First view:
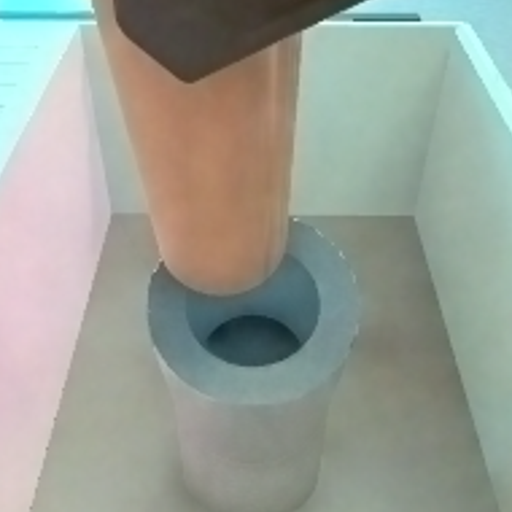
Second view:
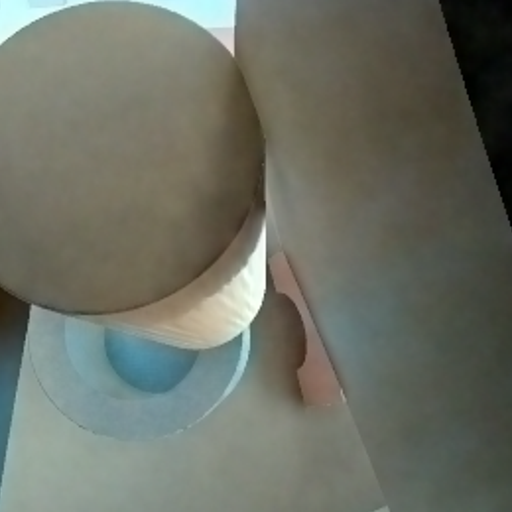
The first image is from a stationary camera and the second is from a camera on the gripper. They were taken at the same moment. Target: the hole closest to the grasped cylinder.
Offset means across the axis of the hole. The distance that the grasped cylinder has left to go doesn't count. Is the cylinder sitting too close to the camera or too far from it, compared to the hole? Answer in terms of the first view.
Too far
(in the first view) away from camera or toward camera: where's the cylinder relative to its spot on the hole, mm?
away from camera, 16.4 mm
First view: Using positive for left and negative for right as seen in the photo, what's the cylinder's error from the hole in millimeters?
+6.2 mm
